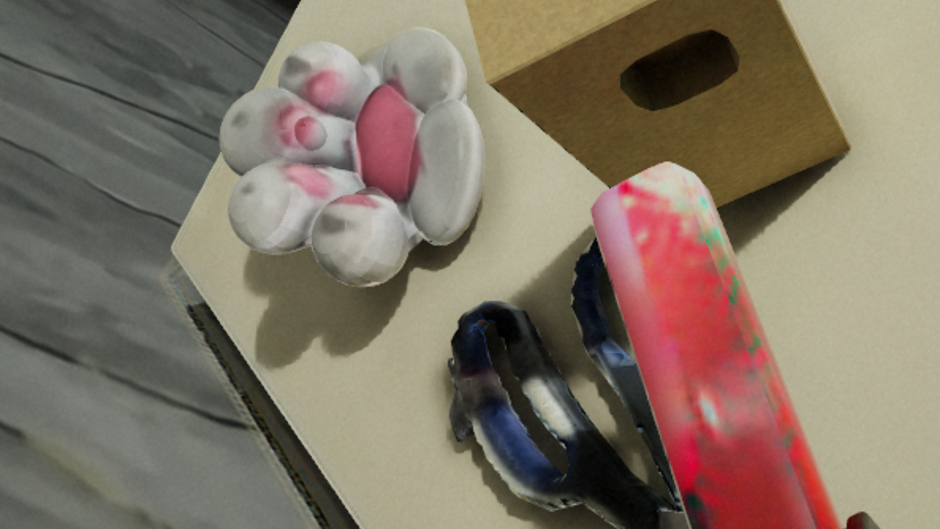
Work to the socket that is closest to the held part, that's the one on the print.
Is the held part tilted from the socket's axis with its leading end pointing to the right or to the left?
left
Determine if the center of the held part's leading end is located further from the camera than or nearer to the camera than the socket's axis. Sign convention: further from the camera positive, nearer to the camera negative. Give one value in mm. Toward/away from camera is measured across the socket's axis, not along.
1
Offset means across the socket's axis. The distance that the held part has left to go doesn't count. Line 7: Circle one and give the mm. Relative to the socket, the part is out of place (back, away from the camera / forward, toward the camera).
Back, away from the camera, 1 mm
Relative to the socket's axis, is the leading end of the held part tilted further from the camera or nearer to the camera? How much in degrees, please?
6° further
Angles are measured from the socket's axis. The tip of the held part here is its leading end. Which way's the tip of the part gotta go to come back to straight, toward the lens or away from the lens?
Toward
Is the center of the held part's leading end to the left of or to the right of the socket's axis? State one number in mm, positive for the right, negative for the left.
-14
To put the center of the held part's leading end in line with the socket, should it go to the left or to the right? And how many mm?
14 mm right
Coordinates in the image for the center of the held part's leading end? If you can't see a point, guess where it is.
(645, 189)
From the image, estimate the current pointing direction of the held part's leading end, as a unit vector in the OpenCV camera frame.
[-0.26, -0.83, 0.49]
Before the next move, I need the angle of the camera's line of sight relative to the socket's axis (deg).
58
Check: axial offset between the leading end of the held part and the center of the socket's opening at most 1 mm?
no
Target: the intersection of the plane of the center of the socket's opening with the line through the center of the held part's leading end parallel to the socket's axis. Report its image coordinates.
(616, 98)
